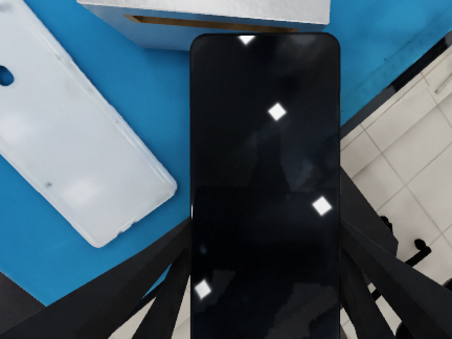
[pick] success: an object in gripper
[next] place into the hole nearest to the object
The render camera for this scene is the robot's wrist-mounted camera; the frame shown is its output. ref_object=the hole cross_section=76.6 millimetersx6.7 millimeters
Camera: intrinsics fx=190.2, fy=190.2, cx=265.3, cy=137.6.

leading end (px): (265, 34)
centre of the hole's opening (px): (217, 25)
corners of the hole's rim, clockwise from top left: (133, 15), (293, 28), (290, 34), (141, 22)
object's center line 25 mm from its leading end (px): (265, 83)
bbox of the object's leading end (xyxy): [203, 31, 328, 36]
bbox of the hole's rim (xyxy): [133, 15, 293, 34]
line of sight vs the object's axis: 62 deg
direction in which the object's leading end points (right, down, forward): [0.01, -1.00, -0.01]
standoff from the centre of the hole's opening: 3.6 mm
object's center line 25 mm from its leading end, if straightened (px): (264, 84)
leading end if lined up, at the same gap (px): (217, 32)
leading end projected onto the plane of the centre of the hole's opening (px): (265, 26)
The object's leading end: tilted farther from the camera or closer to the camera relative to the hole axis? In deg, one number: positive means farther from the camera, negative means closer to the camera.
5
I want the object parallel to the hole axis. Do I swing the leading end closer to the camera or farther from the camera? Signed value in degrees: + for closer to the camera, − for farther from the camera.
5
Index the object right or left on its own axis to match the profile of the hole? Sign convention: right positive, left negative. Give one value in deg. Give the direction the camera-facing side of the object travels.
8
